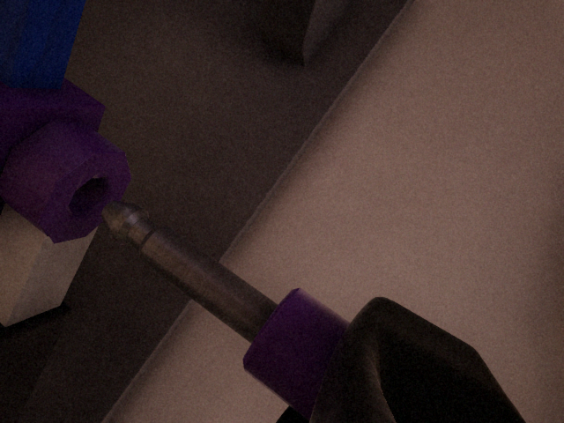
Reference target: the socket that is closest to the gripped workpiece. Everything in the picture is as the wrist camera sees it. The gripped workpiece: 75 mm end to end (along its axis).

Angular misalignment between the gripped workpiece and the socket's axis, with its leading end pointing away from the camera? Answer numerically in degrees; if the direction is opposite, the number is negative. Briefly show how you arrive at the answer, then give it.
If it were straight, the gripped workpiece would be seen about 62° from end-on
It's seen about 61° from end-on
Its back end leans 62 - 61 = 1° toward the camera, so its leading end points away from the camera
So: +1
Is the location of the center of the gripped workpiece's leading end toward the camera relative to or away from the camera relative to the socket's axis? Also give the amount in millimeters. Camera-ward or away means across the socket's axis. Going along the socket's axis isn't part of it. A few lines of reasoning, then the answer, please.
Leading end at (108, 209), socket at (89, 197)
Gap along the axis ≈ 8.2 mm
Pushed straight in, it lands at (76, 186)
Its miss has a component of 17.3 px toward the camera
Scale that way ≈ 2.77 px/mm
Offset = 17.3 / 2.77 = 6.2 mm
So: 6.2 mm toward
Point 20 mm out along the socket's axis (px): (164, 251)
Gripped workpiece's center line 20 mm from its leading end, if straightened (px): (191, 268)
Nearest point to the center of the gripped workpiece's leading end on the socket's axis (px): (119, 219)
